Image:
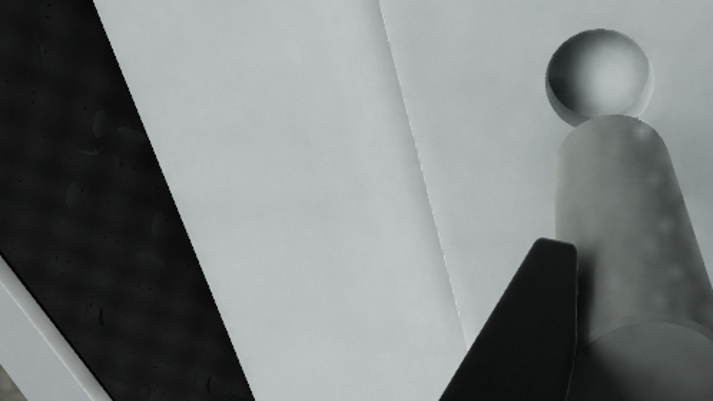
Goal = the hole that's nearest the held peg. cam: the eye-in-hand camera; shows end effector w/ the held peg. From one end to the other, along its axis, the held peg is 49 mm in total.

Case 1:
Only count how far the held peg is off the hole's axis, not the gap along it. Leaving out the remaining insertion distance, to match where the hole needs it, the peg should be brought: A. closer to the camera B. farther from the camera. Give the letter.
A

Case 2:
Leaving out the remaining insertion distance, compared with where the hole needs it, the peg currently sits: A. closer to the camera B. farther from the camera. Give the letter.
B

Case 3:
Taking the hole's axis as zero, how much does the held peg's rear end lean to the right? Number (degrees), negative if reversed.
1

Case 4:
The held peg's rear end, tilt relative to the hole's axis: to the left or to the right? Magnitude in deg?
Right, 1°
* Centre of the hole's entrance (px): x=599, y=82
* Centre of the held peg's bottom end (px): x=612, y=167
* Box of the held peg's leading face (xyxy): [554, 113, 669, 219]
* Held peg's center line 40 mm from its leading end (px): x=638, y=333
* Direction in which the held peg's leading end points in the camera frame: [0.00, -0.45, 0.89]
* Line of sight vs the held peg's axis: 24°
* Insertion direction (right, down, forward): [0.02, -0.46, 0.89]
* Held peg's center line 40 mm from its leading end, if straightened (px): x=631, y=335
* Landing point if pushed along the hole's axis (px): x=605, y=109
